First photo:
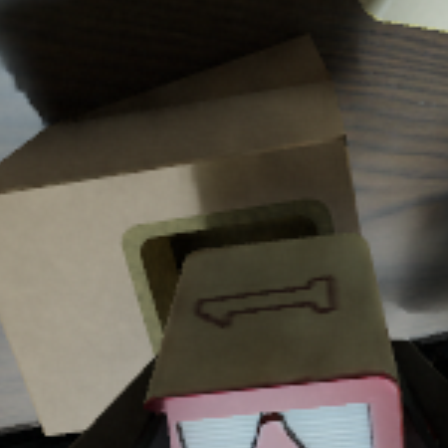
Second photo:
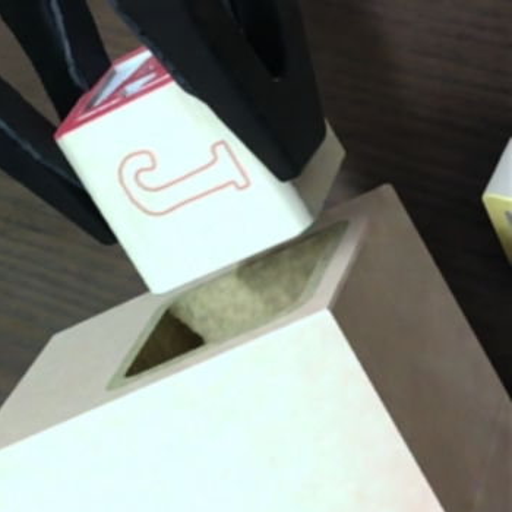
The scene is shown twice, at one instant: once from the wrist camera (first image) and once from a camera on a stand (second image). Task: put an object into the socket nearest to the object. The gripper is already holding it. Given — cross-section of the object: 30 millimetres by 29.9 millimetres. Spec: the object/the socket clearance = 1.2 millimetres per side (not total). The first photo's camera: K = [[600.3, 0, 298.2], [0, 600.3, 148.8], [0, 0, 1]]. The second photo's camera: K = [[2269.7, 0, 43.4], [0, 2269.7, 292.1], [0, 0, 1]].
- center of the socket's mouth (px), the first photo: [242, 303]
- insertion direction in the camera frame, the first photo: [0.00, -0.33, 0.94]
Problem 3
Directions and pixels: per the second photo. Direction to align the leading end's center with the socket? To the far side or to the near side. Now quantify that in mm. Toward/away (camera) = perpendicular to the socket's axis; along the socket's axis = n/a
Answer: far side, 0.8 mm
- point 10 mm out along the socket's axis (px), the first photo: [237, 337]
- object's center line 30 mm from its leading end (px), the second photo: [154, 65]
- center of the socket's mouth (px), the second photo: [229, 303]
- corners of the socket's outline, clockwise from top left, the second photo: [170, 301], [336, 227], [295, 305], [119, 382]
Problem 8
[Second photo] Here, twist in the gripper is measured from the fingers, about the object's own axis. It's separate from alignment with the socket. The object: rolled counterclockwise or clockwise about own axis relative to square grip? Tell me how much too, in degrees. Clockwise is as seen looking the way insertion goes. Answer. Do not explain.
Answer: counterclockwise, 7 deg
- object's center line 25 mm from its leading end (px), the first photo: [284, 441]
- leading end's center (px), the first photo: [285, 315]
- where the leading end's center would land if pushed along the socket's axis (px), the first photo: [286, 284]
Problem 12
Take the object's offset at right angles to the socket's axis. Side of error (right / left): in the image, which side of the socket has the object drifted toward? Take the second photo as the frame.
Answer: Right
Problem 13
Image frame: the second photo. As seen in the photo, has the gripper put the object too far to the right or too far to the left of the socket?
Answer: It has put it too far to the right.
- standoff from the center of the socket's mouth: 9.8 mm
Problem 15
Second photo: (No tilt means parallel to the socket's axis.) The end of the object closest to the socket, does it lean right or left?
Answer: It leans right.
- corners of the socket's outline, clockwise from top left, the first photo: [135, 239], [314, 212], [340, 362], [177, 385]
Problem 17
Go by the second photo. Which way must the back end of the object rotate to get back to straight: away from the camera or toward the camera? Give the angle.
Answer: Away from the camera, 4°
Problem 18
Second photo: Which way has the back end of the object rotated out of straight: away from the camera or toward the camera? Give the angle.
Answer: Toward the camera, 4°
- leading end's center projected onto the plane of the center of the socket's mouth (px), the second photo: [280, 275]
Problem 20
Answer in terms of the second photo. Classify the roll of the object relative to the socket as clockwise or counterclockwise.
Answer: clockwise
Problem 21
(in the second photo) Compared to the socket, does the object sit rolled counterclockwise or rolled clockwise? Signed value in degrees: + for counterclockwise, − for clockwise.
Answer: -2
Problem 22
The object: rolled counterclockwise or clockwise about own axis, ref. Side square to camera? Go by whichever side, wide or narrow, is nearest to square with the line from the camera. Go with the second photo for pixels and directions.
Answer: clockwise
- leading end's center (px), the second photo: [250, 223]
